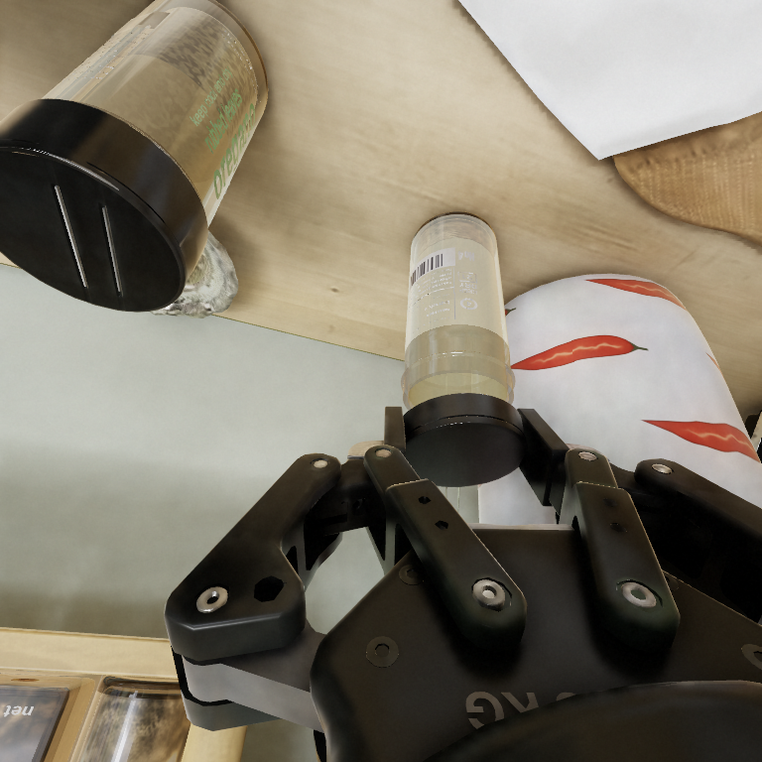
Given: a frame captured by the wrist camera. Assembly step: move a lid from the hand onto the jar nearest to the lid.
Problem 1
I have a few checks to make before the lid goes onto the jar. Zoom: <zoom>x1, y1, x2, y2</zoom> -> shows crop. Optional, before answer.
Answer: <zoom>330, 320, 570, 560</zoom>
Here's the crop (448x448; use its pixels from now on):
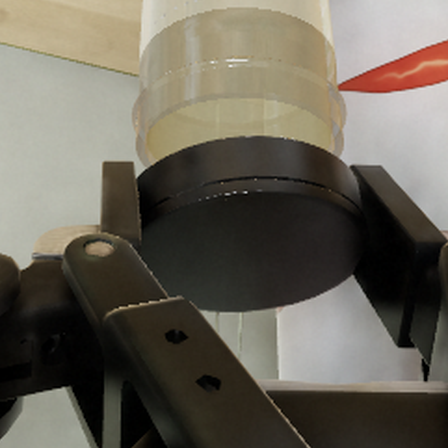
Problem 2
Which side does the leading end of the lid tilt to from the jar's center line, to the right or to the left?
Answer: left
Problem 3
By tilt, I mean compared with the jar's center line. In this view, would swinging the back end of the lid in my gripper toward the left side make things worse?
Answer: No
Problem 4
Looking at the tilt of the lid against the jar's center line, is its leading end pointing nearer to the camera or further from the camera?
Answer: further
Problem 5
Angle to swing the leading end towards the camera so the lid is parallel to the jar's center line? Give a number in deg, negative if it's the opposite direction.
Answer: 7
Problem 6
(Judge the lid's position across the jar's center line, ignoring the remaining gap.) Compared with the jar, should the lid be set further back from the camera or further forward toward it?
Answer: Further forward
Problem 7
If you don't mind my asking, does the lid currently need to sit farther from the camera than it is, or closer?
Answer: closer
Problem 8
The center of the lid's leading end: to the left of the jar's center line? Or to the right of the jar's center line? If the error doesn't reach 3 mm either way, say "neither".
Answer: neither
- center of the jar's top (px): [237, 150]
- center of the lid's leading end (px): [238, 207]
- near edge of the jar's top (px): [235, 91]
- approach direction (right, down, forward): [0.08, -0.84, 0.54]
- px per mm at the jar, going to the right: 4.5
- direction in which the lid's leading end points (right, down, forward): [0.01, -0.76, 0.65]
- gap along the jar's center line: 12.5 mm
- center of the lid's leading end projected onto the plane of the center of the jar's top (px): [236, 157]
